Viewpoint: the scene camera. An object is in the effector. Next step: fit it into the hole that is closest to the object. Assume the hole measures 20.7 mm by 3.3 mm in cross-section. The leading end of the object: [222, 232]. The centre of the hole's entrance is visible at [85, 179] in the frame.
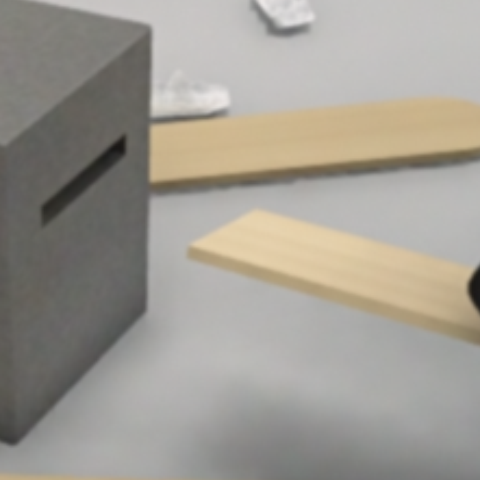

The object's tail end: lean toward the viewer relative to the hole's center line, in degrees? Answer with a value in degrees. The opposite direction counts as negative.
0

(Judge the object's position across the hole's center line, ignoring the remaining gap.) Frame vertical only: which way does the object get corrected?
Toward the top

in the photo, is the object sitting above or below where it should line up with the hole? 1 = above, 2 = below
2

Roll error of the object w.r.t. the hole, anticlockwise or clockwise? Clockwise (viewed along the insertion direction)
clockwise
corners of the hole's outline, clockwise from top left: [41, 206], [126, 132], [126, 154], [41, 229]

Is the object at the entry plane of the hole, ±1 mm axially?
no
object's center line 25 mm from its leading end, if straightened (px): [434, 293]
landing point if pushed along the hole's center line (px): [82, 192]
